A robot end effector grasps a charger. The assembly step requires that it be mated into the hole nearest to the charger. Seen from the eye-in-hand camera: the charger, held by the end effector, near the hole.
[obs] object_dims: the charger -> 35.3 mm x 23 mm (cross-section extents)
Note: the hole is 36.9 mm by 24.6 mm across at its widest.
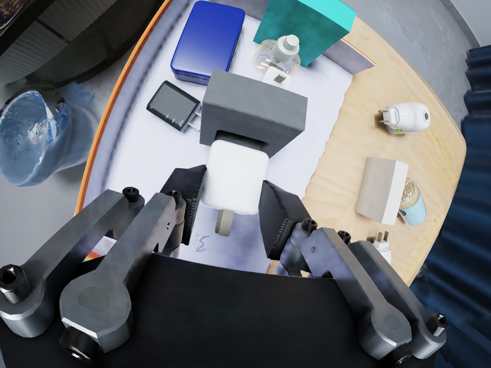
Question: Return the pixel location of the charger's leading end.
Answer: [238, 149]
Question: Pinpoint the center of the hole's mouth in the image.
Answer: [240, 142]
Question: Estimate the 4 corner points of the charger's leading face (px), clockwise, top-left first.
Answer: [217, 137], [269, 152], [256, 160], [211, 147]
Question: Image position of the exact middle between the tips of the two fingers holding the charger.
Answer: [232, 175]
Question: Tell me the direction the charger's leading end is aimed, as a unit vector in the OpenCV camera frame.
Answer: [0.19, -0.97, 0.18]
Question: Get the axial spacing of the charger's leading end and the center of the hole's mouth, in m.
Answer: 0.013
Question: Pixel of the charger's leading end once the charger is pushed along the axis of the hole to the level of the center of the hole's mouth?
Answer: [242, 131]
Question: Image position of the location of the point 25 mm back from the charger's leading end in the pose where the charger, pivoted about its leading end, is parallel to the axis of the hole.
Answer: [230, 188]
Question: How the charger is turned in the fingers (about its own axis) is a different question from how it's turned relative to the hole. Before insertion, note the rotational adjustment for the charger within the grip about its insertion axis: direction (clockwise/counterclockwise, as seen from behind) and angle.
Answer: Counterclockwise, 6°
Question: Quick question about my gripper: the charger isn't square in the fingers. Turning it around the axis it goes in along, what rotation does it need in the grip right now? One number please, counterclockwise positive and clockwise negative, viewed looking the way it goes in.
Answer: 6°
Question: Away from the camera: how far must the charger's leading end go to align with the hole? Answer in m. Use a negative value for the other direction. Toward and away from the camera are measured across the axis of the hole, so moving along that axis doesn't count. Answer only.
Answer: +0.019
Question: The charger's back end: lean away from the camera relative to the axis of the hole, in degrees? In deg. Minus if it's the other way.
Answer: +1
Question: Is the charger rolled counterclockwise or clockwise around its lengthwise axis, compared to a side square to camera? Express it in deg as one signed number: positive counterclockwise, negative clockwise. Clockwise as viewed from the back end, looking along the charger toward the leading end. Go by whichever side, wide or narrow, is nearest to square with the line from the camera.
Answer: -12
